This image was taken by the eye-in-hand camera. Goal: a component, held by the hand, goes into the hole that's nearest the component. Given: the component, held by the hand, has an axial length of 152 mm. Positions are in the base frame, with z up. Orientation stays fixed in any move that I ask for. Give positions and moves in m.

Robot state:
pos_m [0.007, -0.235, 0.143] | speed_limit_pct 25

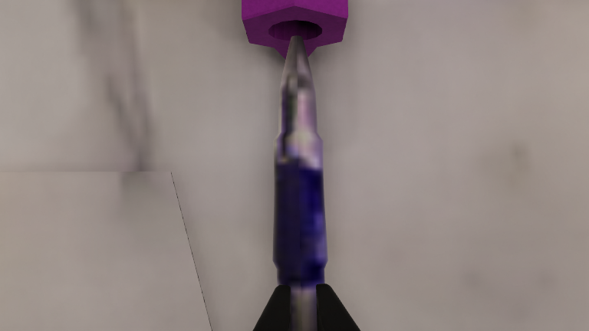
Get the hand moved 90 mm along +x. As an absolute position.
[0.097, -0.235, 0.143]
